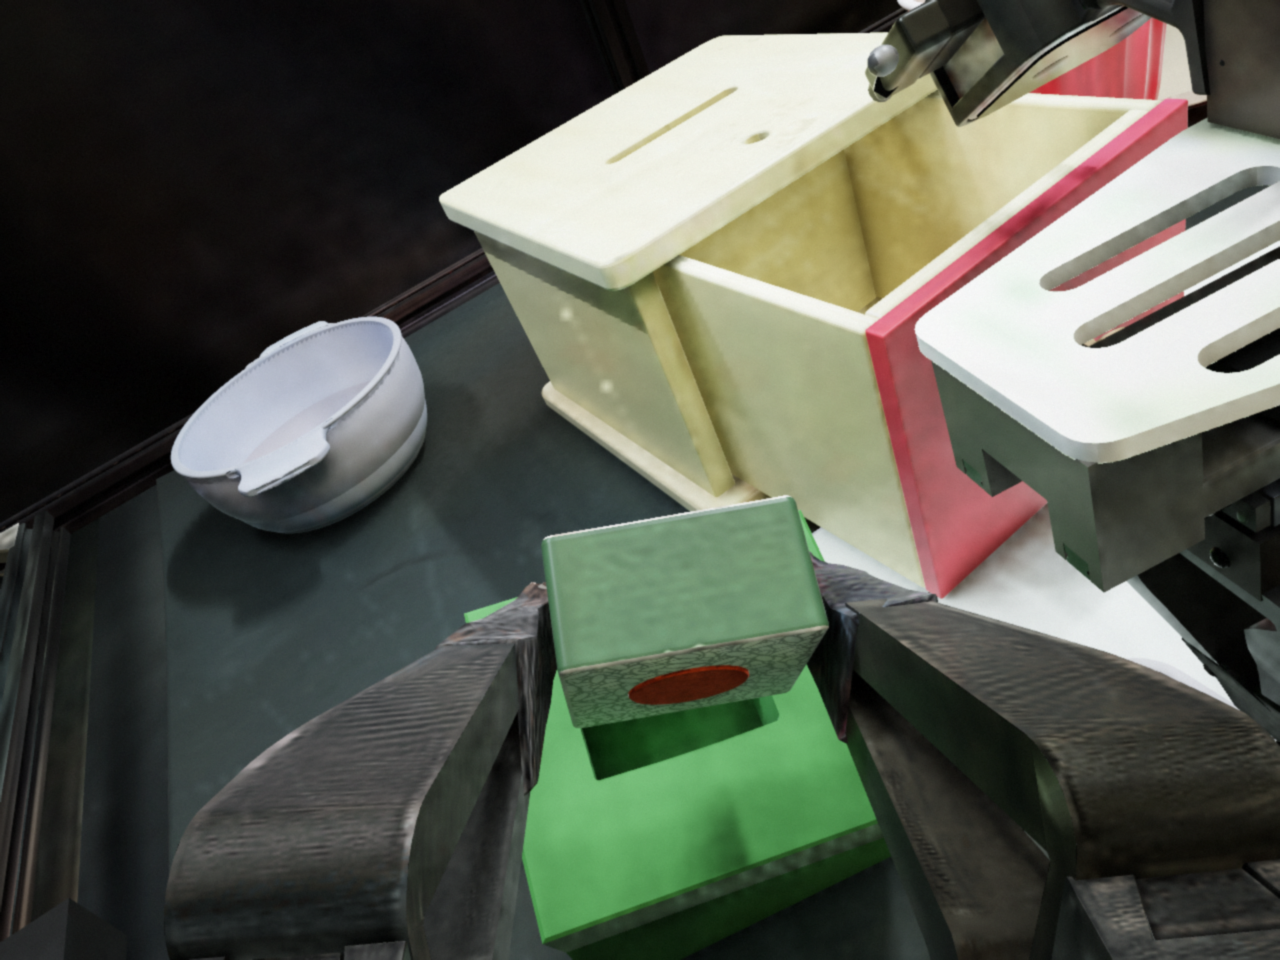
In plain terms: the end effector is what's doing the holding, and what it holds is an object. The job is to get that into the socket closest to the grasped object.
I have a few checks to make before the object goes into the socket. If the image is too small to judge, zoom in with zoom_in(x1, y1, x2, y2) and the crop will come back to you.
zoom_in(490, 430, 920, 860)
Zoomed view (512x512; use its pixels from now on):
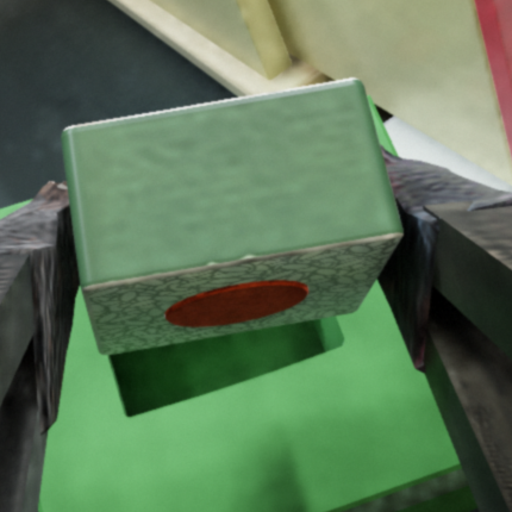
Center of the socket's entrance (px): [216, 318]
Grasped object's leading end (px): [216, 262]
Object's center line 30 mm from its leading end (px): [221, 197]
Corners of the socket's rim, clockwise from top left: [88, 290], [298, 223], [347, 346], [126, 421]
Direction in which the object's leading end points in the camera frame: [0.01, 0.43, 0.90]
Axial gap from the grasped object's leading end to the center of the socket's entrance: 29.5 mm
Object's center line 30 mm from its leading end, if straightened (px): [215, 180]
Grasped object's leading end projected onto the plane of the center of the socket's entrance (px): [216, 319]
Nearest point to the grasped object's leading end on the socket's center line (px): [215, 260]

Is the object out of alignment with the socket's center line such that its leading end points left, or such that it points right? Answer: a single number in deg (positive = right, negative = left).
-1

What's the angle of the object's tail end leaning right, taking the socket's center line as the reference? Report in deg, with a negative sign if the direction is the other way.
1

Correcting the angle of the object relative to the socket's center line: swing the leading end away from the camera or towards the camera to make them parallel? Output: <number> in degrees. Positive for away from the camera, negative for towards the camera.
-4

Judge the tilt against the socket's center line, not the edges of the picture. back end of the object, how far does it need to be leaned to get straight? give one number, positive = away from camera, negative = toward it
+4°

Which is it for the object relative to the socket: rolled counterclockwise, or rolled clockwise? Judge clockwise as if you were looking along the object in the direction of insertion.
Clockwise

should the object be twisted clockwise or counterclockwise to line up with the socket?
counterclockwise

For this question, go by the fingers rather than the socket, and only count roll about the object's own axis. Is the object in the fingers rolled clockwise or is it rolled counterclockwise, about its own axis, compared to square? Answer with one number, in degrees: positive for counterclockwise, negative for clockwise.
5
